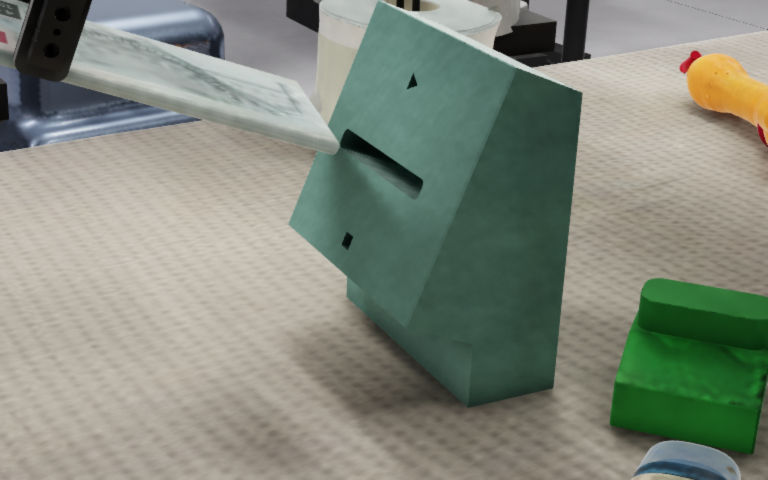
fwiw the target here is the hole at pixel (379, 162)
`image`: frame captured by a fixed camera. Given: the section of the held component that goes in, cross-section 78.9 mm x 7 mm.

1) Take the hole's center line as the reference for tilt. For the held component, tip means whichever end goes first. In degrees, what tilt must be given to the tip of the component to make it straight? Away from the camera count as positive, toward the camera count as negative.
+7°
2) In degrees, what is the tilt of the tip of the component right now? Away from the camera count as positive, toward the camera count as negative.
-7°
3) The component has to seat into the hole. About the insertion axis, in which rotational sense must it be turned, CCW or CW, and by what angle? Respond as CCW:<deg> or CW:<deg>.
CCW:8
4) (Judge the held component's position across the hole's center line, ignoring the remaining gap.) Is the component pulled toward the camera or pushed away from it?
pushed
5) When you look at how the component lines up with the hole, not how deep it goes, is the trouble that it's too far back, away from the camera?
Yes
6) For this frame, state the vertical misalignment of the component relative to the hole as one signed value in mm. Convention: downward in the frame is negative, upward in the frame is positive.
+11.8 mm
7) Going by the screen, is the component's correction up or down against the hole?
The correction is down on the screen.
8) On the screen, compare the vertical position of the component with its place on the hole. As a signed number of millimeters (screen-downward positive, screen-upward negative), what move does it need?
+11.8 mm
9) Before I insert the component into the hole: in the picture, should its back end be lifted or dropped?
Lifted
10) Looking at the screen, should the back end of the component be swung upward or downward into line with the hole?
upward
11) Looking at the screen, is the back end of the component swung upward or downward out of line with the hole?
downward
